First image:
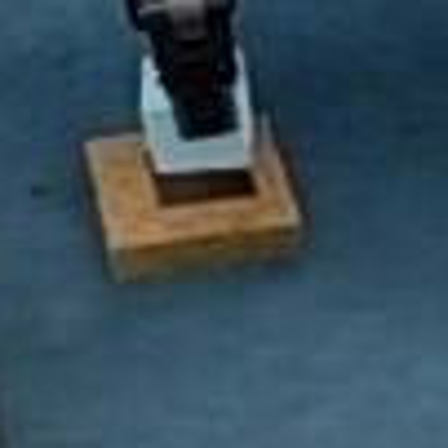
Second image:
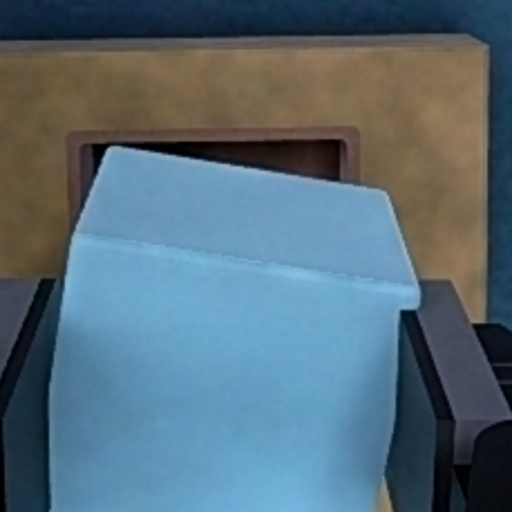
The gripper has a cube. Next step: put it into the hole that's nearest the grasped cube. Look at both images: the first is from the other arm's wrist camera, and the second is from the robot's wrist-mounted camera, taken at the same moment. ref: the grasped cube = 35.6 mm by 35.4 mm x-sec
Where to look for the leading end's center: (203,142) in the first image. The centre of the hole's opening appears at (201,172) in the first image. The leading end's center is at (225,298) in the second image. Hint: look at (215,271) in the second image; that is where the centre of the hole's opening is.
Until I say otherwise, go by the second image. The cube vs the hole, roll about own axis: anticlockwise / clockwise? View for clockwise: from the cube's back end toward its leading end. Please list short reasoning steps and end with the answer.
Across its leading end, its midline runs from (87,276) to (362,320)
Matched to the hole, that would run from (86,300) to (364,295)
So it's rolled about 11° clockwise
=> Clockwise
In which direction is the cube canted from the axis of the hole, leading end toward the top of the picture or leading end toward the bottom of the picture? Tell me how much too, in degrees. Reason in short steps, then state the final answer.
Leading end at (225,298)
30 mm back along its center line: (221,397)
If it were straight, that would be at (221,374)
The difference has a component of 23.0 px toward the bottom of the picture
At about 9.02 px/mm, that's 23.0 / 9.02 = 2.5 mm
Its back end leans asin(2.5 / 30) = 5° that way, so its leading end points toward the top of the picture
=> Up, 5°
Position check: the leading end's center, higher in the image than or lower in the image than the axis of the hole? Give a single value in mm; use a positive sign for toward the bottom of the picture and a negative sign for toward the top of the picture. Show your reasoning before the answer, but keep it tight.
Leading end at (225,298), hole at (215,271)
Gap along the axis ≈ 19.5 mm
Pushed straight in, it lands at (228,261)
Its miss has a component of 10.5 px toward the top of the picture
Scale that way ≈ 6.89 px/mm
Offset = 10.5 / 6.89 = 1.5 mm
=> -1.5
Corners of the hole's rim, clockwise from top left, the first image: (146,152), (239,139), (257,195), (161,208)
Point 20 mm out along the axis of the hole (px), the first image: (198,139)
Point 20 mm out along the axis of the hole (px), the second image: (212,311)
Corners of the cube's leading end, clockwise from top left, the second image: (107,143), (388,189), (337,445), (68,403)
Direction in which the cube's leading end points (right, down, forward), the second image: [-0.02, -0.24, 0.97]
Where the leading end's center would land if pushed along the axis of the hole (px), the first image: (205,175)
